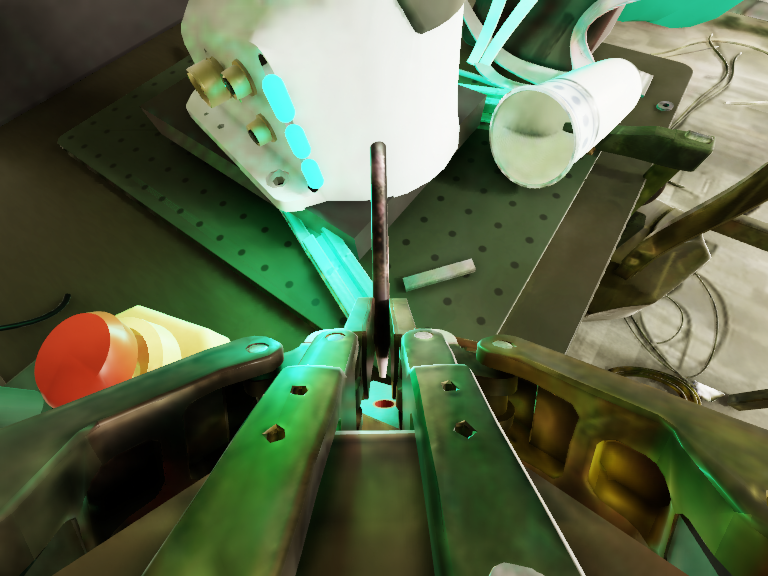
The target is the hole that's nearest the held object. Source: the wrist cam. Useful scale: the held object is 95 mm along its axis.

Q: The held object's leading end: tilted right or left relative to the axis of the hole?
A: Left
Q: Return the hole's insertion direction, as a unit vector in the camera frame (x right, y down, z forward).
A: [0.08, 1.00, 0.01]
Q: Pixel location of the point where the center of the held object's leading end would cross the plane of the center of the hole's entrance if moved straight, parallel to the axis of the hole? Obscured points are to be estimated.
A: (384, 404)
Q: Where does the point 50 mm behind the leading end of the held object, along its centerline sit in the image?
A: (380, 254)
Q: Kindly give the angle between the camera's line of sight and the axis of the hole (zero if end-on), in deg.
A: 69°
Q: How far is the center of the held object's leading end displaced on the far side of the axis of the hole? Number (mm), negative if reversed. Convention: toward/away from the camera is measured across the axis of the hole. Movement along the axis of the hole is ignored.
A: -0.2
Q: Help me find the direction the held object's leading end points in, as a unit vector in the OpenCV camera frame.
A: [0.02, 1.00, -0.01]
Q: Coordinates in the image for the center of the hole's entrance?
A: (384, 403)
